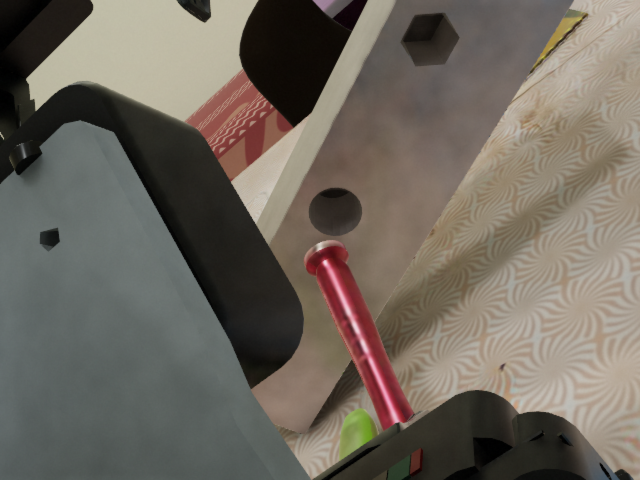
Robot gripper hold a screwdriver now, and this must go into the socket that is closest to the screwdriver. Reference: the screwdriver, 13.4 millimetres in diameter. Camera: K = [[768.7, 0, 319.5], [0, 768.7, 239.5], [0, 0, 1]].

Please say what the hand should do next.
Swing the screwdriver's rear end 16.2° to the left and 20.1° nearer to the camera, pivoting on its leading end. Shift the screwdriver 4.4 mm to the right. Then push it straight in.
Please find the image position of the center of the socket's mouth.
(335, 212)
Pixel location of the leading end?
(323, 253)
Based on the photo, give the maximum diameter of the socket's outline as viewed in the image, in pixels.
54 px
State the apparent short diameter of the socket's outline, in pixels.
48 px
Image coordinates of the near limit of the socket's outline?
(334, 187)
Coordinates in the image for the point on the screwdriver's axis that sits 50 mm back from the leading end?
(383, 389)
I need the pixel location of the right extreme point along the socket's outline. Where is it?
(362, 210)
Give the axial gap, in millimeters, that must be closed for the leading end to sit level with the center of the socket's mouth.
29.9 mm
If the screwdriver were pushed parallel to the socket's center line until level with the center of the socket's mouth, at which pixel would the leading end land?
(322, 210)
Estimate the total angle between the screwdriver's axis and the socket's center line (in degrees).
25.7°
